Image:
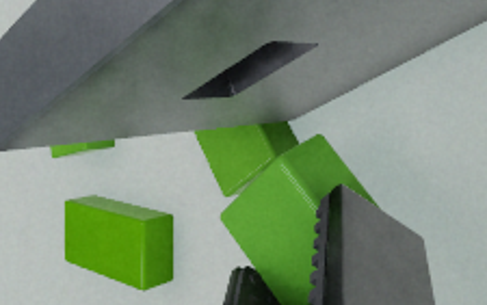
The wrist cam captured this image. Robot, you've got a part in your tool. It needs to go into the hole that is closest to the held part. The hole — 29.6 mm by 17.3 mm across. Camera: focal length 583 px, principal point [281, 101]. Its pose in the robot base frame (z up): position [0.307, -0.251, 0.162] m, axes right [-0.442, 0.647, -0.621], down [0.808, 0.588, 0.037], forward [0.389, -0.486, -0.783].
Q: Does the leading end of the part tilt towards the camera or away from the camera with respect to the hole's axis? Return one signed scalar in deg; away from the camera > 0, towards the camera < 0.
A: 1

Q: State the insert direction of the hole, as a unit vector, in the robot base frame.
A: [-0.51, -0.86, 0.00]

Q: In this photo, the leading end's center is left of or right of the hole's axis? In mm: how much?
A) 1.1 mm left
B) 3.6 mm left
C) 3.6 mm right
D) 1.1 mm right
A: B

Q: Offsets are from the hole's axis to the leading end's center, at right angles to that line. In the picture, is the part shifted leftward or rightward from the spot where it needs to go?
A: It's shifted leftward.

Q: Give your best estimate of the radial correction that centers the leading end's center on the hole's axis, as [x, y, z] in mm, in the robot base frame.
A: [-8.6, 5.1, 6.4]

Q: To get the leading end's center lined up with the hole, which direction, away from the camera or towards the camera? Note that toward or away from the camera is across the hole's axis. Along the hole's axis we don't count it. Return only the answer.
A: Towards

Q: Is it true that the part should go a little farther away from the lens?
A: No

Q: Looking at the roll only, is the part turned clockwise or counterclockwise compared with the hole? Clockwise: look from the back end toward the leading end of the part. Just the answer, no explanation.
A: Counterclockwise

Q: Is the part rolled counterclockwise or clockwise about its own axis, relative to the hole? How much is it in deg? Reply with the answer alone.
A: 7 deg counterclockwise

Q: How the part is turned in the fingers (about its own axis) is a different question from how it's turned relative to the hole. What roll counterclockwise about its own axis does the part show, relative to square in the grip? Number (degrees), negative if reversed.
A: 8

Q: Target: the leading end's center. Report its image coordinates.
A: [267, 174]

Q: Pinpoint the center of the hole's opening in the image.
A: [249, 72]

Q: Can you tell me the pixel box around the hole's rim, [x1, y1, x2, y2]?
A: [179, 40, 320, 99]

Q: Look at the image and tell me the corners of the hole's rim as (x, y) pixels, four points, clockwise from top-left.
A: [179, 99], [270, 40], [320, 44], [232, 97]

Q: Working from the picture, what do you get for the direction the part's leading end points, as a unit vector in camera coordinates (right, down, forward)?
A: [-0.60, -0.77, 0.20]

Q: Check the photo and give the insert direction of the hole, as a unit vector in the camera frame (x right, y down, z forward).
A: [-0.33, -0.92, 0.22]

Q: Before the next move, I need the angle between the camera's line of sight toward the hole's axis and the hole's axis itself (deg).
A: 74

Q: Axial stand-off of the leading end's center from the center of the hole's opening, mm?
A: 21.7 mm

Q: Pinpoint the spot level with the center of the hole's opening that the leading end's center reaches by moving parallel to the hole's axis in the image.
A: [238, 89]
